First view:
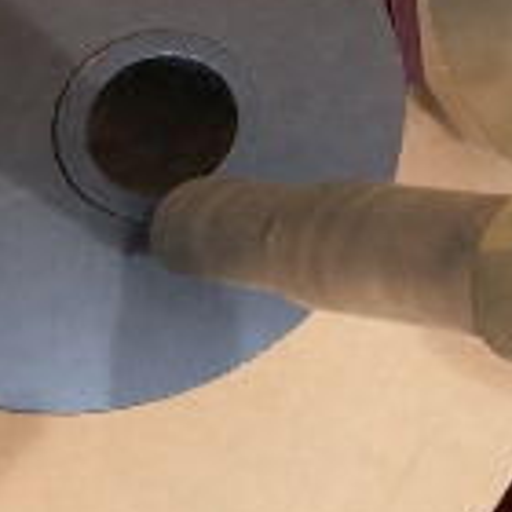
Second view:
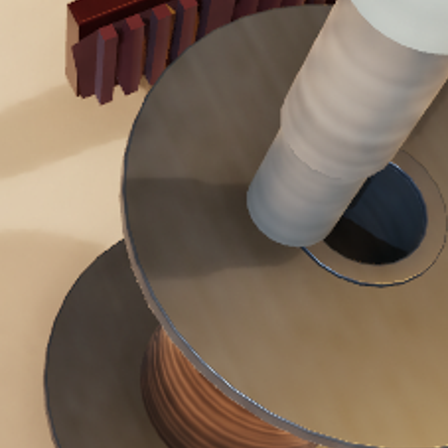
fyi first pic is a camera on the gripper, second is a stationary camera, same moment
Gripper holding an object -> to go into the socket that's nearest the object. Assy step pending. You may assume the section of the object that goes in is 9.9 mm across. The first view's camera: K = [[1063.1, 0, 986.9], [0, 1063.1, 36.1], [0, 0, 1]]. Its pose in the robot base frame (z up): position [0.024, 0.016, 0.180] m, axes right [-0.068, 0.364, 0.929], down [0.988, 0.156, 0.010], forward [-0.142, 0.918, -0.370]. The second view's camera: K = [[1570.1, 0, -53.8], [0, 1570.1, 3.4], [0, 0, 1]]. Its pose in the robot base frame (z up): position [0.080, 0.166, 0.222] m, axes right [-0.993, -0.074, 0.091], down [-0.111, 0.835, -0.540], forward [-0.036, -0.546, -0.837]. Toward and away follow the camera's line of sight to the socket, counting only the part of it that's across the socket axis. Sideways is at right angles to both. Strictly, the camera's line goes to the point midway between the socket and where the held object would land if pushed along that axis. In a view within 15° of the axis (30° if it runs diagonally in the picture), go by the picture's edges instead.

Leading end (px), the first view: (198, 225)
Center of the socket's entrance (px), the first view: (167, 124)
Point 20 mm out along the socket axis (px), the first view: (305, 133)
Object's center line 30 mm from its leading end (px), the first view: (415, 254)
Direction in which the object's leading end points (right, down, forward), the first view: [-0.92, -0.02, 0.38]
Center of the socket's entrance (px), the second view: (365, 207)
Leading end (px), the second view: (289, 209)
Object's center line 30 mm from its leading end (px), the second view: (373, 69)
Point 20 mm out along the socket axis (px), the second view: (427, 122)
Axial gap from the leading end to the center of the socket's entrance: 2.9 mm
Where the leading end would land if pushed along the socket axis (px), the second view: (282, 220)
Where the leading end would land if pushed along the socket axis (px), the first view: (179, 223)
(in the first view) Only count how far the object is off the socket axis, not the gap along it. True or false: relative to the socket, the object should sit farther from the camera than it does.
False
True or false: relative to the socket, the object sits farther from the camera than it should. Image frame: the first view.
True
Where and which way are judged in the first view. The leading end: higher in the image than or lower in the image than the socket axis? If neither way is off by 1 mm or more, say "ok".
Lower
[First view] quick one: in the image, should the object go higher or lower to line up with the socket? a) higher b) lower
a
